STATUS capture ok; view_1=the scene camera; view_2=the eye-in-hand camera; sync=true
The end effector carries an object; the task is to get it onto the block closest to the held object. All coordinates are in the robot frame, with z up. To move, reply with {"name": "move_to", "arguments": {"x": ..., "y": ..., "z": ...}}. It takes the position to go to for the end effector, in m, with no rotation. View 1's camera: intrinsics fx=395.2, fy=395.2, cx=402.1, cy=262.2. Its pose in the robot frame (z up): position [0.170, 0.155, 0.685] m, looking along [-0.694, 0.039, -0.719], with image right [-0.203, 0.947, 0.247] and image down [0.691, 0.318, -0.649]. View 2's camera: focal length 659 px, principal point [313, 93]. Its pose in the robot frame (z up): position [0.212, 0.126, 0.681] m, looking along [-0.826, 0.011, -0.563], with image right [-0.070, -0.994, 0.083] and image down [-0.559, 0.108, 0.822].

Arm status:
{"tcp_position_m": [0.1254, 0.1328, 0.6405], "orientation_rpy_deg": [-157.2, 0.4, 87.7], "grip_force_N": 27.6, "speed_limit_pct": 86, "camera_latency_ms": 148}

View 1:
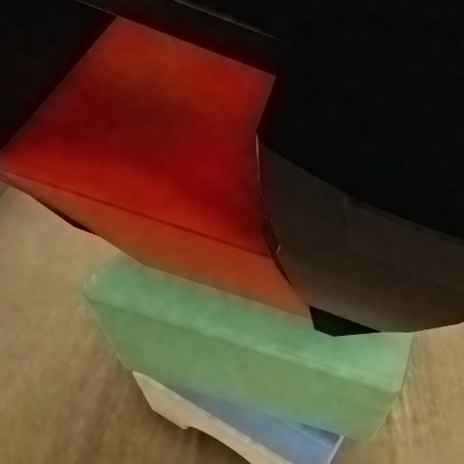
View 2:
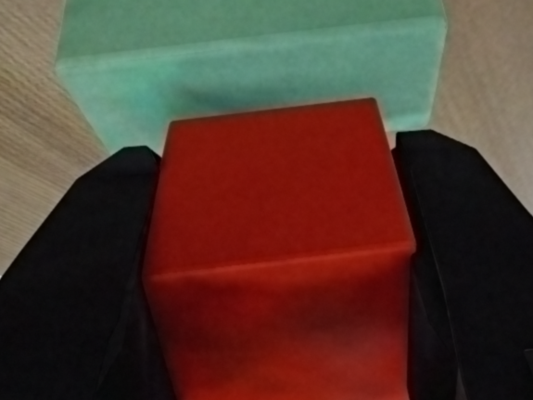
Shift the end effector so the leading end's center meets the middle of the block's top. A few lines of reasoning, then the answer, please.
Now at [0.1254, 0.1328, 0.6405]
Move by [0.0010, 0.0026, -0.0148]
x: 0.1254 + 0.0010 = 0.1264
y: 0.1328 + 0.0026 = 0.1354
z: 0.6405 - 0.0148 = 0.6257
Answer: {"name": "move_to", "arguments": {"x": 0.1264, "y": 0.1354, "z": 0.6257}}
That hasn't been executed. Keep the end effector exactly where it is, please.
{"name": "move_to", "arguments": {"x": 0.1254, "y": 0.1328, "z": 0.6405}}
